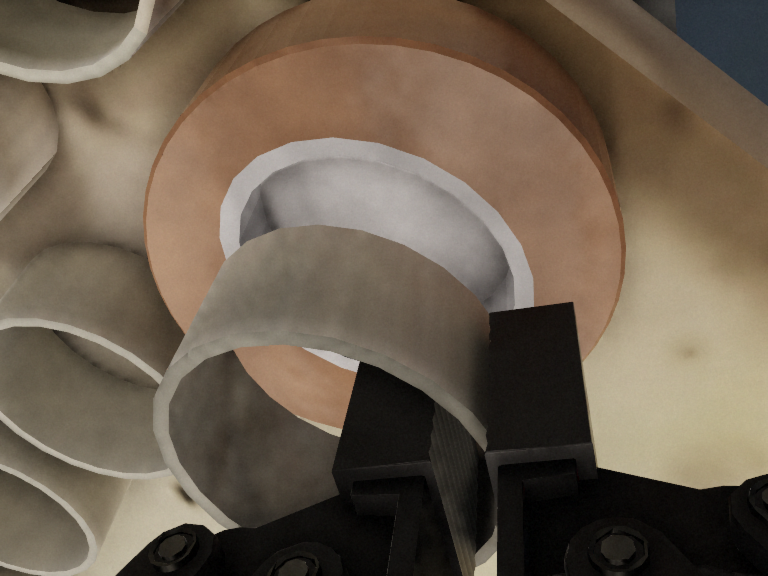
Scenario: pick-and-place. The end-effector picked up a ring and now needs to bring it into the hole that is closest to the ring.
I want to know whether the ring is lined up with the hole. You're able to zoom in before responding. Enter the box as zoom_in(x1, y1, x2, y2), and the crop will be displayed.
zoom_in(150, 70, 600, 520)
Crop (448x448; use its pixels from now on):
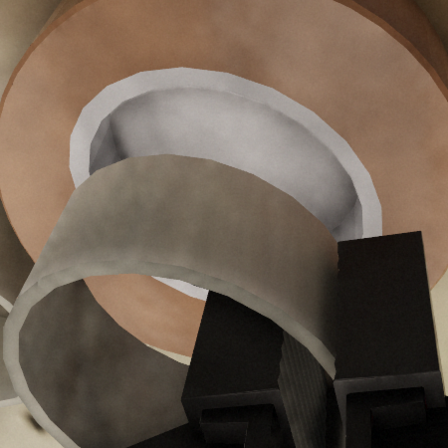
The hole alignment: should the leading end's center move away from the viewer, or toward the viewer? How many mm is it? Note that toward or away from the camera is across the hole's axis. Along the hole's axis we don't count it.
0.1 mm toward
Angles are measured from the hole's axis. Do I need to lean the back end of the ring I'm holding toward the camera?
No.
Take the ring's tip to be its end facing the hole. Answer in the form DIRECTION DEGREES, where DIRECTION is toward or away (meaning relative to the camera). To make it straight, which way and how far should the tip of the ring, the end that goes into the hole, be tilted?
toward 5
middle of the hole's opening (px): (226, 202)
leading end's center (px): (210, 279)
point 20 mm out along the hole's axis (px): (203, 320)
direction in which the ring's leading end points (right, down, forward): [0.11, -0.54, 0.84]
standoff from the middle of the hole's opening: 13.8 mm
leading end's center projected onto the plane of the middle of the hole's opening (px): (226, 203)
